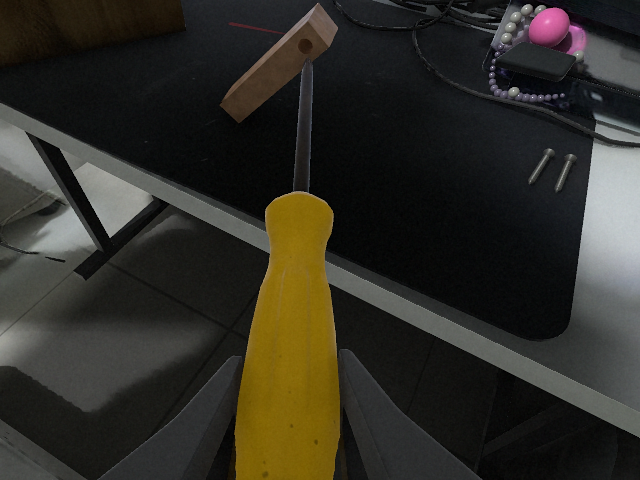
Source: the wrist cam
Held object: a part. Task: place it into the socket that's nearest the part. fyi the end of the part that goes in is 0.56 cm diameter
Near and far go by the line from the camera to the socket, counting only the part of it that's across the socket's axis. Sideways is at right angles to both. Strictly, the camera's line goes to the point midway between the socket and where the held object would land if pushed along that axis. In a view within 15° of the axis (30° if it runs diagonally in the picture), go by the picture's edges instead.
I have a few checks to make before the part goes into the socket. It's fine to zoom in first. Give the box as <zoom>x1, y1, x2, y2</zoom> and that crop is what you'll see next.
<zoom>260, 0, 360, 100</zoom>
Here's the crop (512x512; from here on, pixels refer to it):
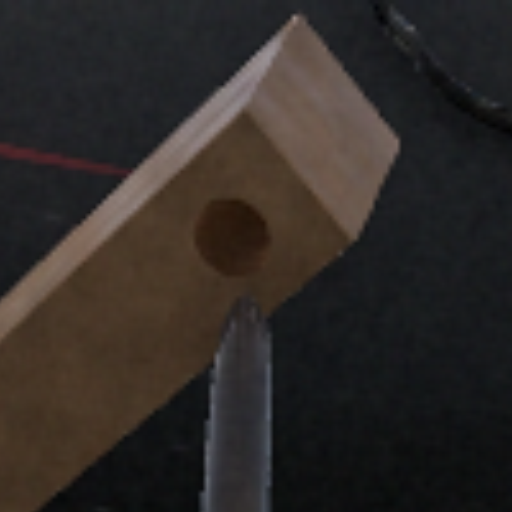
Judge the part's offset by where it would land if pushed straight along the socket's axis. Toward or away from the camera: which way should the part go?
Toward the camera
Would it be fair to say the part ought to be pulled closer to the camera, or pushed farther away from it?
pulled
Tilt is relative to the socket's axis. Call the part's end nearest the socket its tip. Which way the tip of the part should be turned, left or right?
It should be turned to the right.
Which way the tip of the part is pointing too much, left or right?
It points too much to the left.
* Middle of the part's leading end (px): [246, 296]
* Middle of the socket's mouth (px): [232, 237]
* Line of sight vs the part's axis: 28 degrees
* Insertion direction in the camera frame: [0.22, -0.75, 0.62]
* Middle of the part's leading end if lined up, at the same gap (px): [219, 261]
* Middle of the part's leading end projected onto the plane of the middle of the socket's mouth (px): [258, 273]
